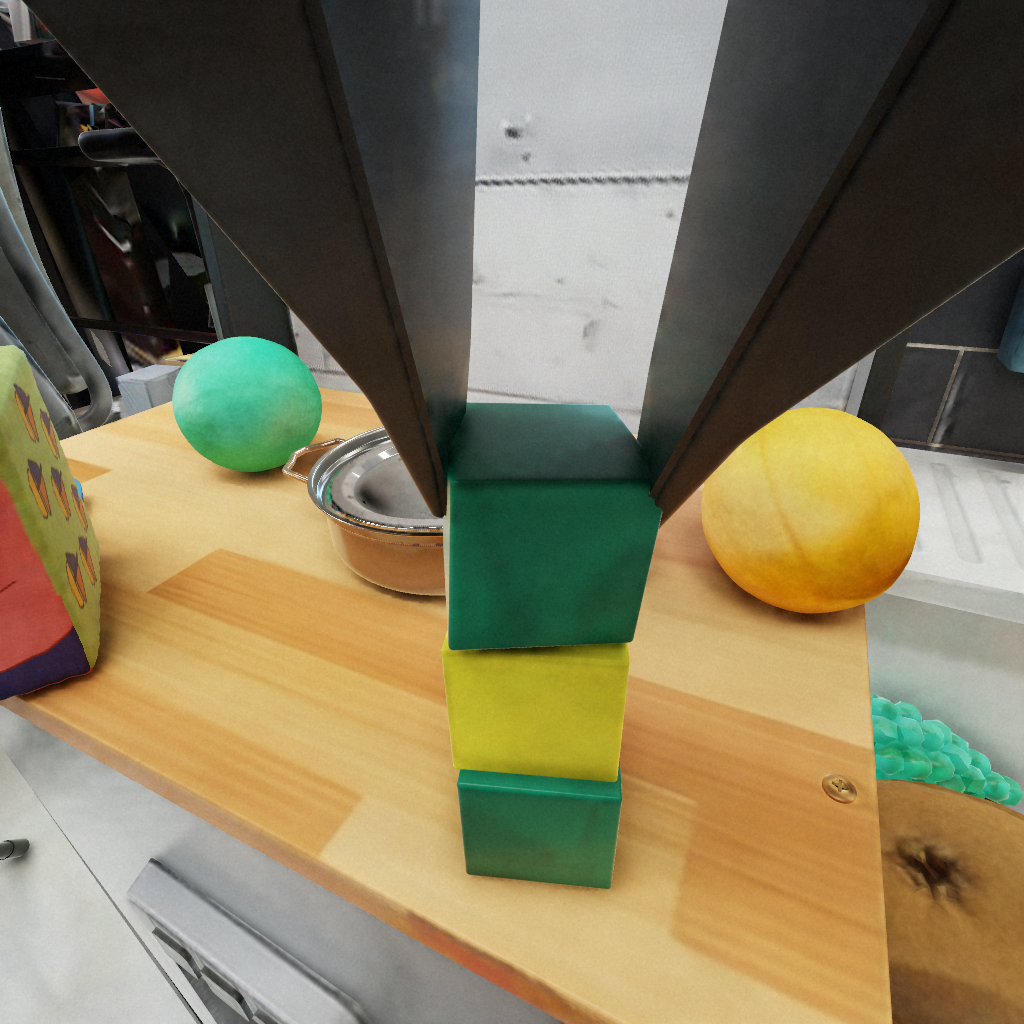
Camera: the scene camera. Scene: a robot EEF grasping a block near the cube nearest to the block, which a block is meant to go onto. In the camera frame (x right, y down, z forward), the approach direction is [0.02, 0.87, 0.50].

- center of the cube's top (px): x=539, y=596
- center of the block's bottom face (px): x=528, y=589
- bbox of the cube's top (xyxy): [438, 546, 631, 663]
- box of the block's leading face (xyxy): [443, 542, 634, 653]
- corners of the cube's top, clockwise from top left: x=471, y=546, x=620, y=553, x=631, y=663, x=438, y=651
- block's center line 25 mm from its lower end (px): x=541, y=460
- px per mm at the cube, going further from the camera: 3.6
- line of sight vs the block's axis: 52°
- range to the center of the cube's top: 10.3 cm
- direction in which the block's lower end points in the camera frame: [-0.06, 0.86, 0.51]
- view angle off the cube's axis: 52°
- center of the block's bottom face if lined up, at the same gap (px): x=539, y=589
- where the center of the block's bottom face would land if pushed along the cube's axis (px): x=528, y=597
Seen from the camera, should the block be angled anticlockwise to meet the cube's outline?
No
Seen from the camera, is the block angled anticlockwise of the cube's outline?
Yes
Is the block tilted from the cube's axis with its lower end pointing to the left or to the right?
left
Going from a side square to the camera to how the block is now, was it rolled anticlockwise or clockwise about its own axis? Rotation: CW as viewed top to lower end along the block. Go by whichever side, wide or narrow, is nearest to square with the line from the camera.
anticlockwise
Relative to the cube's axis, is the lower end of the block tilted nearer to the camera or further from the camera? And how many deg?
0°
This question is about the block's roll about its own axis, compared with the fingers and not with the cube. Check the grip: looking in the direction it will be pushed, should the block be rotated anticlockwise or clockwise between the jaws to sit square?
It should be rotated clockwise between the jaws.
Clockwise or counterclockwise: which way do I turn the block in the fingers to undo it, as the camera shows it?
clockwise
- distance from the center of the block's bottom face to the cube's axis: 2 mm
